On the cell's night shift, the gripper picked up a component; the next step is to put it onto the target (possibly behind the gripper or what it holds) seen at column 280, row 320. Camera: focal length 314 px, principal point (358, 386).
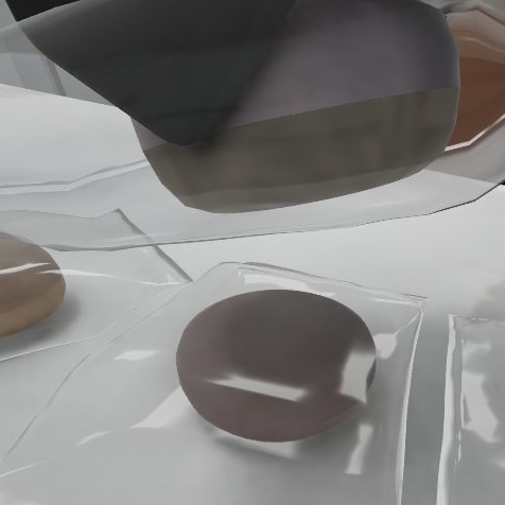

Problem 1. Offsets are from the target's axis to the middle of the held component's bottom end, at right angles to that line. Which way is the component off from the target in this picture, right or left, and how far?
Right, 7 mm
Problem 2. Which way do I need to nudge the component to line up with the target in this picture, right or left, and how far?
Left, 7 mm
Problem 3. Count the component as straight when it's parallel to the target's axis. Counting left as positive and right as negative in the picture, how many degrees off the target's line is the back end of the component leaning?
14°
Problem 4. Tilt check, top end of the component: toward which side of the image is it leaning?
Left
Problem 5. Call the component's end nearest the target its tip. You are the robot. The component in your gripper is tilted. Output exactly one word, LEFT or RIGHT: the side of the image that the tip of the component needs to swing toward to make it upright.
LEFT
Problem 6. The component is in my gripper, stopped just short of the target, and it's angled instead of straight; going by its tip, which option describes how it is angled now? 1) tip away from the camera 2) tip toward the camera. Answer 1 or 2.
2
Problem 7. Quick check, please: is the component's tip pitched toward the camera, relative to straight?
Yes
